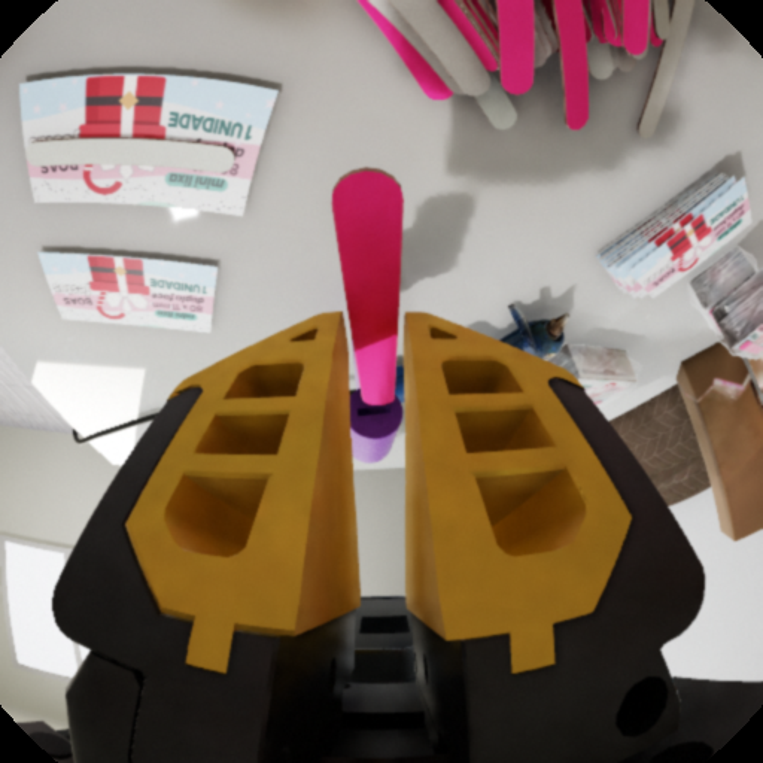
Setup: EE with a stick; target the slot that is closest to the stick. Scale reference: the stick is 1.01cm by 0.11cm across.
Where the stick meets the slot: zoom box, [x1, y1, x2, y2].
[310, 330, 460, 480]
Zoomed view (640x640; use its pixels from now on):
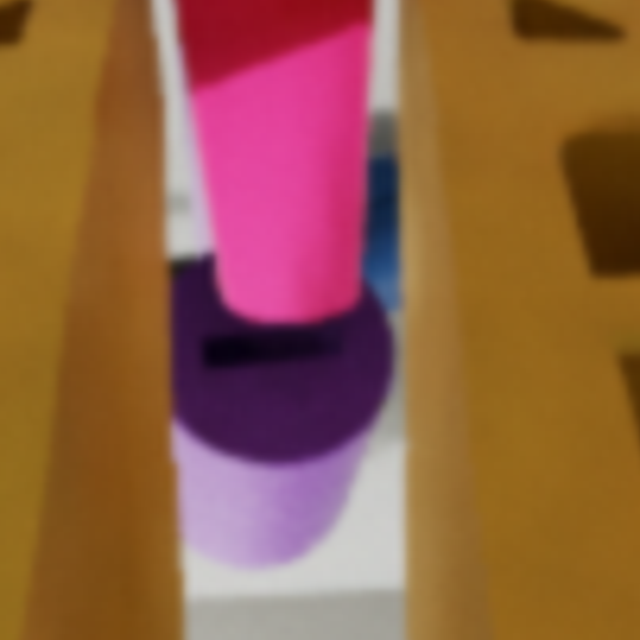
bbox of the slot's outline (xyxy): [200, 324, 344, 369]

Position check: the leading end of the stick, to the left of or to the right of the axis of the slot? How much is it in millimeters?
right, 1 mm
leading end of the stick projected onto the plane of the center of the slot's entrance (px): [282, 365]
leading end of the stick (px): [292, 315]
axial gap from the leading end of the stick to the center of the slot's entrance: 11 mm
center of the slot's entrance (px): [272, 346]

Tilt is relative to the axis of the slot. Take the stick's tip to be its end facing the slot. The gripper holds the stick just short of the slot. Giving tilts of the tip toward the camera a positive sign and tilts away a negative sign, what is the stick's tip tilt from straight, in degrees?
-2°

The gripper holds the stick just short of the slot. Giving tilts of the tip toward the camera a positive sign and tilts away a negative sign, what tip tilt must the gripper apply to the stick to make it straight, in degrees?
+2°
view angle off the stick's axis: 22°

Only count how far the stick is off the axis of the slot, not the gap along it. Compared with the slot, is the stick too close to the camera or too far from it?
Too close

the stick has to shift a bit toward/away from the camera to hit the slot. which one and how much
away, 2 mm

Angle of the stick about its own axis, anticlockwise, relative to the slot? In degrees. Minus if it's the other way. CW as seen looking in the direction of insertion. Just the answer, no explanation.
-6
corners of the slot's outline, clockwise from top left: [200, 338], [339, 324], [344, 354], [204, 369]
